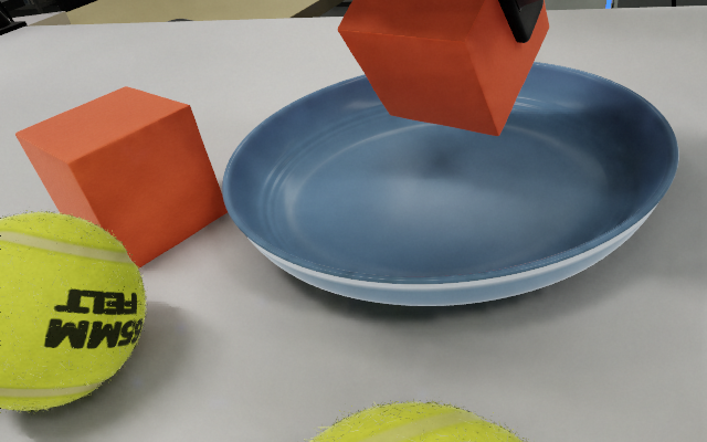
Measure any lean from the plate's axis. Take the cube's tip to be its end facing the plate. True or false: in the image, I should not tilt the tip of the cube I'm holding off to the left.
False
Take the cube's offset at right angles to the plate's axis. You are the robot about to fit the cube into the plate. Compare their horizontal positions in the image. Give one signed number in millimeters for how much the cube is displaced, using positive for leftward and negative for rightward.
-17.3 mm
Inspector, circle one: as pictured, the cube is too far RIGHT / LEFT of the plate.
Right
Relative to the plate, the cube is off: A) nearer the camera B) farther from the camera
B
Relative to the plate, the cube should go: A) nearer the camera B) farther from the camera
A
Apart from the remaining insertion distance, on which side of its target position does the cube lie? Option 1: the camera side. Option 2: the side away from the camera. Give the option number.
2
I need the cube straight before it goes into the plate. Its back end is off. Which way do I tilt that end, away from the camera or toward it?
Away from the camera.
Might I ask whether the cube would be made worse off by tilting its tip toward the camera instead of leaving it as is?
No
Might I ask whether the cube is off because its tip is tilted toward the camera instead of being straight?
No
